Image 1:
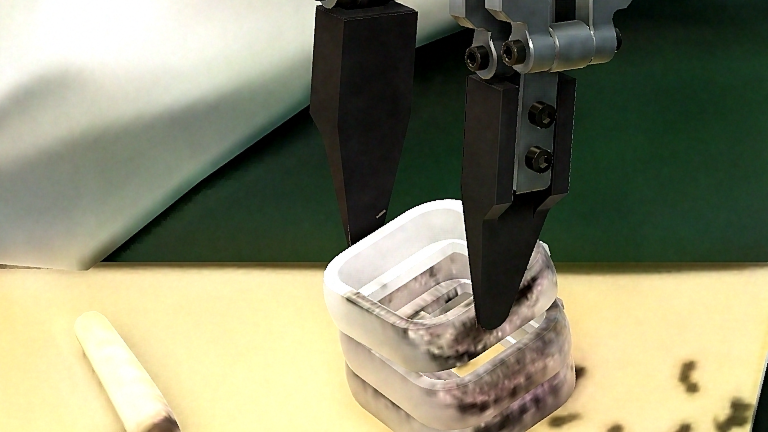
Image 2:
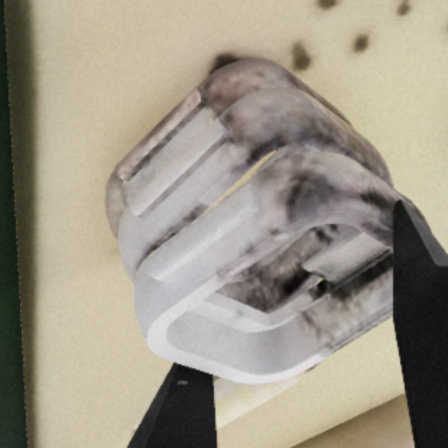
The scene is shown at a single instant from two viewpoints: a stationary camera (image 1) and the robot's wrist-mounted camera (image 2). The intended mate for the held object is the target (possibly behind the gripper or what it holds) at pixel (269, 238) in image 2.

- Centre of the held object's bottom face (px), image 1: [444, 302]
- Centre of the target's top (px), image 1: [448, 312]
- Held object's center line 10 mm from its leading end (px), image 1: [433, 267]
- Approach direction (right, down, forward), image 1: [0.20, 0.77, 0.60]
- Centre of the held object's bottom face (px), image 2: [281, 252]
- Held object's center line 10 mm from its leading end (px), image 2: [294, 299]
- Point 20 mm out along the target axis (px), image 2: [308, 325]
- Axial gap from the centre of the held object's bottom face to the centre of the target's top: 3.9 mm
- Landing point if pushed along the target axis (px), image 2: [274, 237]
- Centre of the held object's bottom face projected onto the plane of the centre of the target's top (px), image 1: [447, 315]

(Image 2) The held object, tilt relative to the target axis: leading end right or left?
Right

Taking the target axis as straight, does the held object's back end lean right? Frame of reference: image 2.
No

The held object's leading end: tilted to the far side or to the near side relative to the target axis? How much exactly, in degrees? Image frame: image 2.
3° to the near side

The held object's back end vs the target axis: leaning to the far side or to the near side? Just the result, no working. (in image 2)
Far side

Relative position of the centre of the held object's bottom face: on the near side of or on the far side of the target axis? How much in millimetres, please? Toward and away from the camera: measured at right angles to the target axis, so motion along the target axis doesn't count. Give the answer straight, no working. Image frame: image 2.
0.4 mm to the far side

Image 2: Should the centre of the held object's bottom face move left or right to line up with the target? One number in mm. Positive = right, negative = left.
-0.8

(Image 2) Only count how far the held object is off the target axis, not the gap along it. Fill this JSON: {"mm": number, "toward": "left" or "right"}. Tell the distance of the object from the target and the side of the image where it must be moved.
{"mm": 0.8, "toward": "left"}

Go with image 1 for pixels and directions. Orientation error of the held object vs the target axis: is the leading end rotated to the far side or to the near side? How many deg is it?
7° to the near side

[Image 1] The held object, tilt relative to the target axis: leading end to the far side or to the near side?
Near side

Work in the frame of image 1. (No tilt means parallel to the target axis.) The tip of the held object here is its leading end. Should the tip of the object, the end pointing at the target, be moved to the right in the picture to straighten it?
No

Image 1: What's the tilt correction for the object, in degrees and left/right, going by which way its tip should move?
4° left
